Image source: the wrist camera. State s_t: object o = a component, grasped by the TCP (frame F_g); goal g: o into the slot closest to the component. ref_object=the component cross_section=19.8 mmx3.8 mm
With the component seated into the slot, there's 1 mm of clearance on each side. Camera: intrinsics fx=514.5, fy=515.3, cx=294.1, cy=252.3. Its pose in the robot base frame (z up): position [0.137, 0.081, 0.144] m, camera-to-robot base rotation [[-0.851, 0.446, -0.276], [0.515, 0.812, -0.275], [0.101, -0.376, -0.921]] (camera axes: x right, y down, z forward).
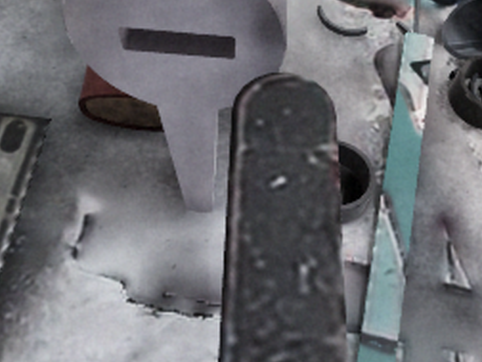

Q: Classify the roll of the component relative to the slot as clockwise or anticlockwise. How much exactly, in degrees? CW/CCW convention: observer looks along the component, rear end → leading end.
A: 3° anticlockwise

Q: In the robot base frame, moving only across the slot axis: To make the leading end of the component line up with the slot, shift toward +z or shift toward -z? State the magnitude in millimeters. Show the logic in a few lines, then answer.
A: Move to the right ≈ -20.8 mm, along [-0.85, 0.52, -0.05]
Move further from the camera ≈ -1.7 mm, along [0.05, -0.03, -1.00]
z: -20.8 × -0.05 + -1.7 × -1.0 = 2.7 mm
So: 2.7 mm +z

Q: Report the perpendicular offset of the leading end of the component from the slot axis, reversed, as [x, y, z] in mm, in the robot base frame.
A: [17.7, -10.8, 2.8]

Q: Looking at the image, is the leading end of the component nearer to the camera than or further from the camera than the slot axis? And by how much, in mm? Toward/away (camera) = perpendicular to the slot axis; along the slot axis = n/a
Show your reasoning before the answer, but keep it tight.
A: Leading end at [284, 77], slot at [178, 43]
Gap along the axis ≈ 3.9 mm
Pushed straight in, it lands at [284, 62]
Its miss has a component of 6.3 px further from the camera
Scale that way ≈ 3.71 px/mm
Offset = 6.3 / 3.71 = 1.7 mm
So: 1.7 mm further

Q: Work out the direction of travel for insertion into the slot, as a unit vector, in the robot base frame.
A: [-0.52, -0.85, 0.00]

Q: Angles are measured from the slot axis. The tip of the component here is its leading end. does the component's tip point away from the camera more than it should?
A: yes

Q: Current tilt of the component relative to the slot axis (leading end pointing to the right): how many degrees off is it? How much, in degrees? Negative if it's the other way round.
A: 0

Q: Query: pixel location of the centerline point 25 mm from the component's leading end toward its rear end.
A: [283, 186]

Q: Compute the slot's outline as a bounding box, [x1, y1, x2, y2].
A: [116, 26, 235, 59]

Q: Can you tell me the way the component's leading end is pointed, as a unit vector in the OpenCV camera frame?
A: [-0.01, -0.92, 0.40]

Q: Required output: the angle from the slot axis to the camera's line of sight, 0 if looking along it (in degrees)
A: 47

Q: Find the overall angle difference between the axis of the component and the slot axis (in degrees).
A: 2
